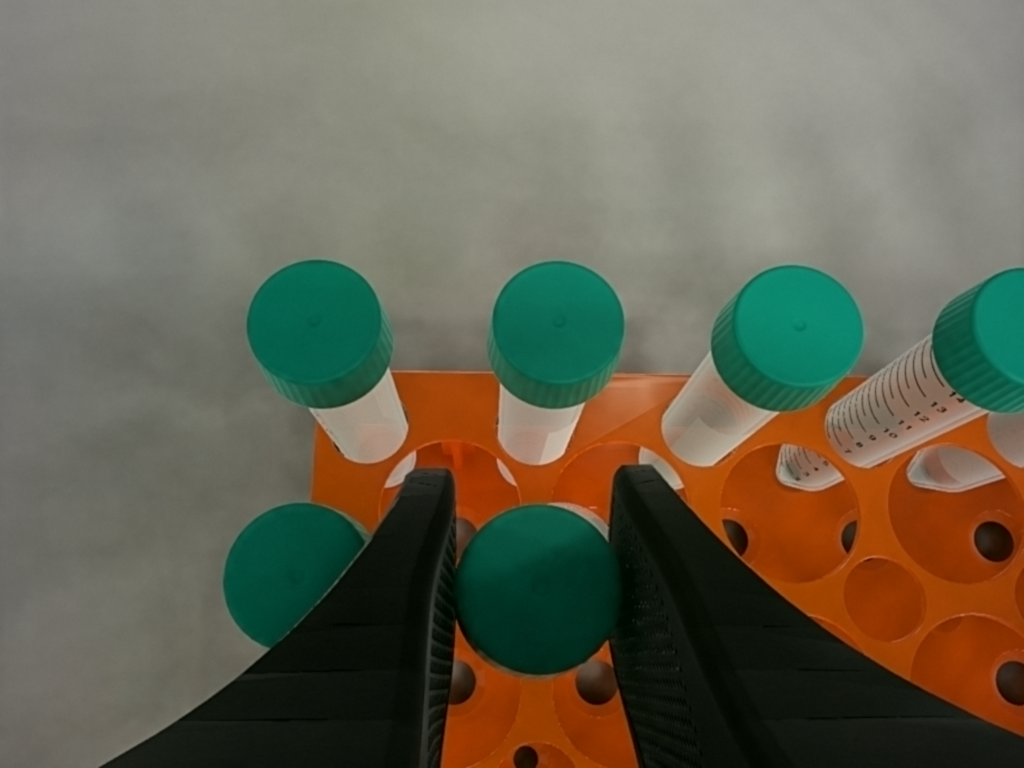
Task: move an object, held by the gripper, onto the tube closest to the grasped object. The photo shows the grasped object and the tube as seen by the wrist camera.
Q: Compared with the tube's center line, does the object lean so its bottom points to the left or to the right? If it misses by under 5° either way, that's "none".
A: none

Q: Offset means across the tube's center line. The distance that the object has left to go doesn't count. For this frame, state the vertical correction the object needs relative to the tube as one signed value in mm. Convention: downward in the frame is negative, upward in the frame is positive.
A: +4 mm

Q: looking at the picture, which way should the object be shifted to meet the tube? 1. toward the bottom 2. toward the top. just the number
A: 2

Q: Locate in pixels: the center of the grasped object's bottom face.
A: [534, 592]

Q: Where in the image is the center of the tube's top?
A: [561, 561]

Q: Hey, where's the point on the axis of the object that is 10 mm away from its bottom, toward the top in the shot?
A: [539, 587]

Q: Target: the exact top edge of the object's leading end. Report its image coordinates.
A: [534, 510]

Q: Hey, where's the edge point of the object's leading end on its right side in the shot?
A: [617, 592]

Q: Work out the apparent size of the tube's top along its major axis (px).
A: 122 px

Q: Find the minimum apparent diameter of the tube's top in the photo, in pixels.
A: 118 px

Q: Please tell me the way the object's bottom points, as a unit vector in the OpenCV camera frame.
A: [-0.02, 0.29, 0.96]

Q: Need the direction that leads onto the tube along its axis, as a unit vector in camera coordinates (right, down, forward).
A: [-0.03, 0.29, 0.96]

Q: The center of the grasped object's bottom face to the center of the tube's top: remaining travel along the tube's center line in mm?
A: Can't tell exactly from nearly end-on: about 1 to 14 mm. A look from the side would help.

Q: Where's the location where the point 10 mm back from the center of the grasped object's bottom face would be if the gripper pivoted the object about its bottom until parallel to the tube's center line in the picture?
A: [539, 587]

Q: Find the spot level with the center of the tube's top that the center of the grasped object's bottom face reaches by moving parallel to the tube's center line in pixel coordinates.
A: [532, 595]
